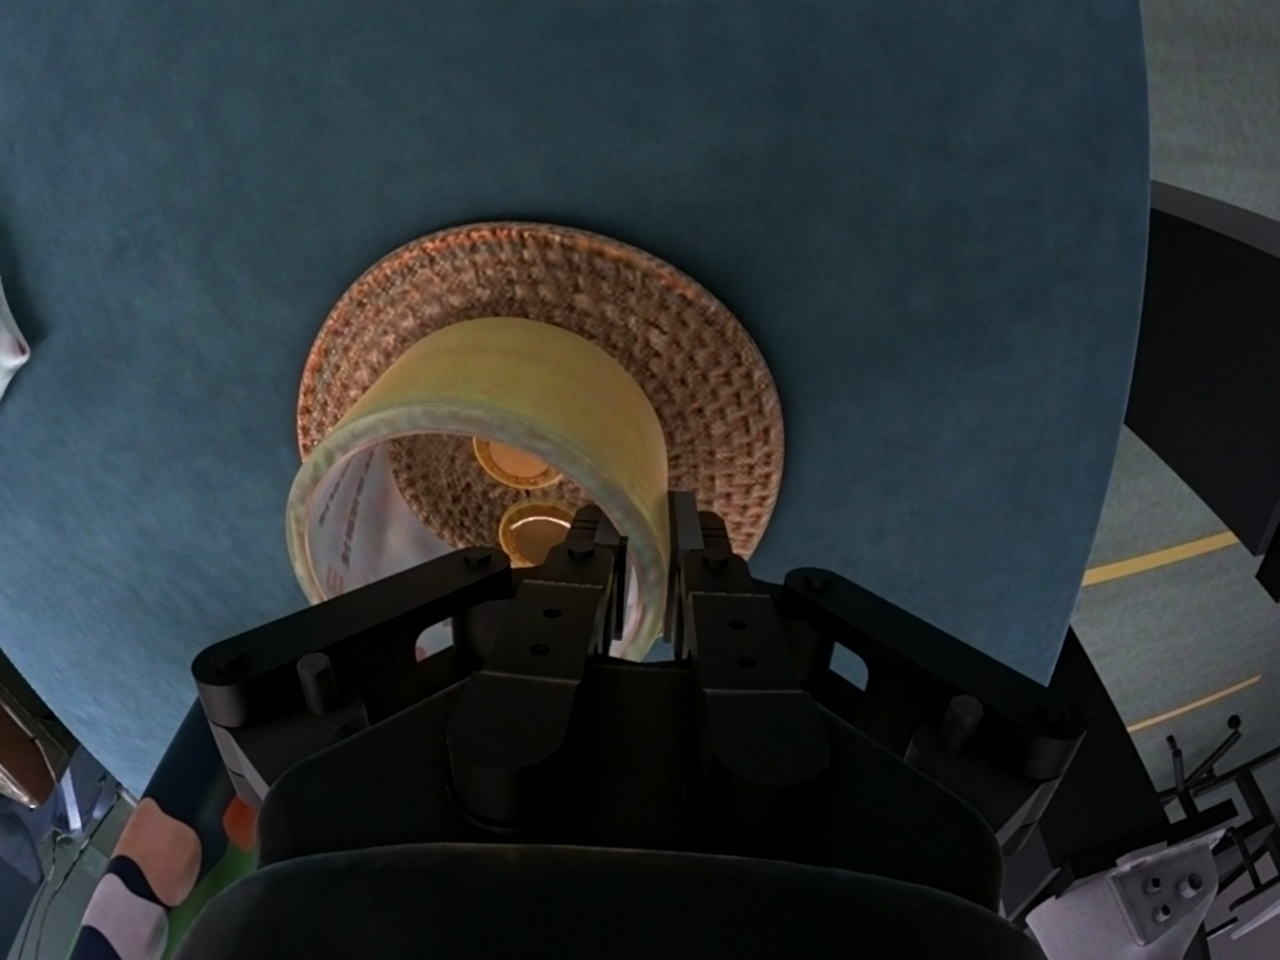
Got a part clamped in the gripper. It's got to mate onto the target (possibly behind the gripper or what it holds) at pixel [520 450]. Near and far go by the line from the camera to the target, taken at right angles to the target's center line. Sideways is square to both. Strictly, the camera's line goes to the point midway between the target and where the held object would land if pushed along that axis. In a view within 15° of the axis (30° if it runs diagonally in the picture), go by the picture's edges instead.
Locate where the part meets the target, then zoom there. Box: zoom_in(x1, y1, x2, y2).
zoom_in(230, 200, 680, 650)
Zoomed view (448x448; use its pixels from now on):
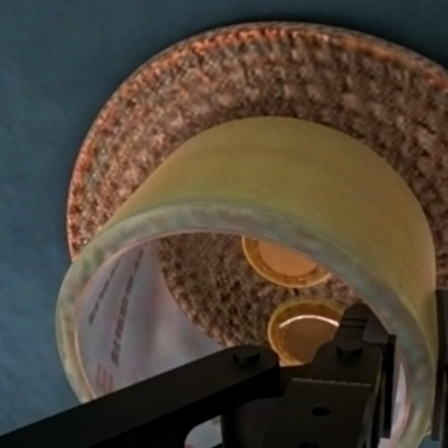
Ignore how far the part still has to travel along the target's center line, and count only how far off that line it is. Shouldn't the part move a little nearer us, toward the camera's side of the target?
Yes
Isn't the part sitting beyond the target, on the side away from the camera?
Yes
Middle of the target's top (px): (289, 249)
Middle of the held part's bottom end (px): (280, 264)
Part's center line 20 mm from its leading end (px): (265, 303)
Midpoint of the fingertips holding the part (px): (417, 335)
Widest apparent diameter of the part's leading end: 303 px
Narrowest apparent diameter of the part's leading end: 257 px
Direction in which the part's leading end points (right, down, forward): [0.04, -0.53, 0.85]
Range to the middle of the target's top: 18.3 cm
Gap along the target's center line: 2 mm
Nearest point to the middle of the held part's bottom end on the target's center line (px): (288, 252)
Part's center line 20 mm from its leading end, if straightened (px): (264, 303)
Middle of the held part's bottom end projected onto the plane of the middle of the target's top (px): (281, 261)
